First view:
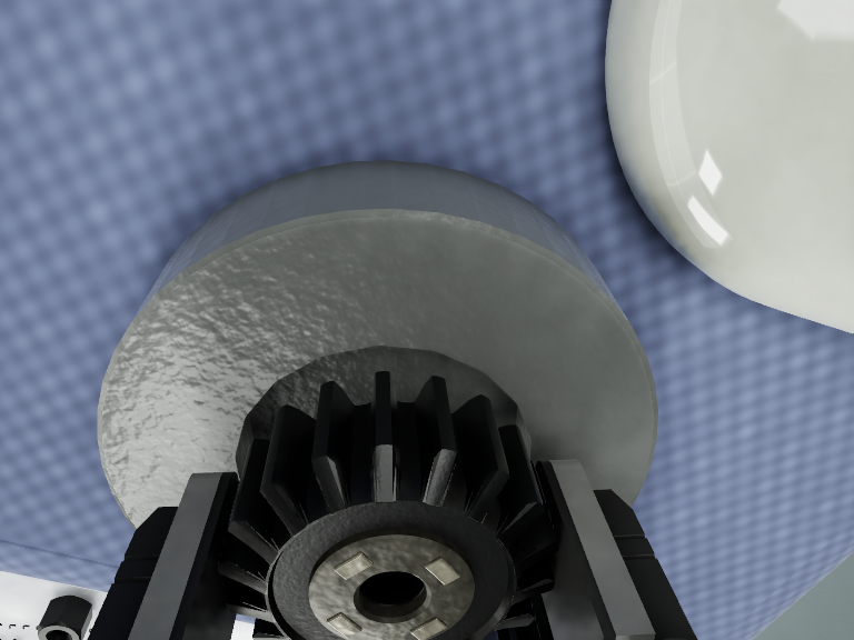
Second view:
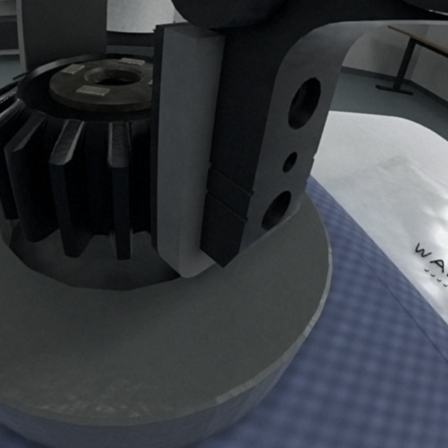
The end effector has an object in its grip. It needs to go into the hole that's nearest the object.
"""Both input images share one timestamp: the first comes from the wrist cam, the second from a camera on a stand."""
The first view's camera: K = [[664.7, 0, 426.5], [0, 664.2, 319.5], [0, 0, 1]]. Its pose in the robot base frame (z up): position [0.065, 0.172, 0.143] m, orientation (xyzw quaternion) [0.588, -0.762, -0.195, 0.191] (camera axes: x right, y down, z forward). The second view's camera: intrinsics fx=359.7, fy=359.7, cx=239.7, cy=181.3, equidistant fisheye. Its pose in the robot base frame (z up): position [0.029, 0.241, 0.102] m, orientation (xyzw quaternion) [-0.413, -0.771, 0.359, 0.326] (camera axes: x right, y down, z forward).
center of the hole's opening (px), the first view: (385, 468)
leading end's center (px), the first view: (389, 490)
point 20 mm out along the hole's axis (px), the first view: (387, 557)
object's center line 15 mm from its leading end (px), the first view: (391, 557)
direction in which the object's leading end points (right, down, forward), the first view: [-0.07, -0.49, 0.87]
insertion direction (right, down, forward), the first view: [-0.06, -0.52, 0.85]
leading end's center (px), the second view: (113, 173)
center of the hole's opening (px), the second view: (113, 195)
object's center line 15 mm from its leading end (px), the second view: (113, 111)
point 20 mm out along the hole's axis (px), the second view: (115, 113)
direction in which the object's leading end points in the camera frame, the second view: [-0.17, 0.81, 0.55]
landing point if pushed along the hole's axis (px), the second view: (113, 193)
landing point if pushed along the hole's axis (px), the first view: (389, 469)

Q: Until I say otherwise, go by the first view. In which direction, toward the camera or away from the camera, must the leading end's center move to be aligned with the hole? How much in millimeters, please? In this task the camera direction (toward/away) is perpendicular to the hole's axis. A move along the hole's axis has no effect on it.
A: 0 mm

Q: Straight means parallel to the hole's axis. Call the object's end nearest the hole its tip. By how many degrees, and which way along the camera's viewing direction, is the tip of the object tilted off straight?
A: 2° away from the camera
